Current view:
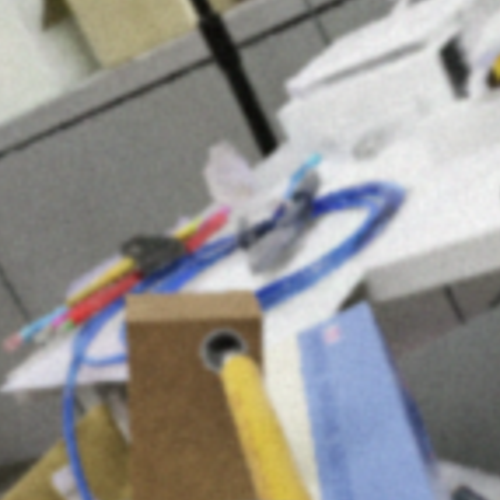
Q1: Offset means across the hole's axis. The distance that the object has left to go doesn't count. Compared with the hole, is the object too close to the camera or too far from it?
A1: Too close
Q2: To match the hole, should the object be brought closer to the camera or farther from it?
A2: Farther
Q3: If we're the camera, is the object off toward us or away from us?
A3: toward us
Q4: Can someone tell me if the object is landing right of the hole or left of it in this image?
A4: It's landing right of it.
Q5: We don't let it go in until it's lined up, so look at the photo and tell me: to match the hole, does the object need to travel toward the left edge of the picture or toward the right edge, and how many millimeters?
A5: Toward the left edge, 1.9 mm
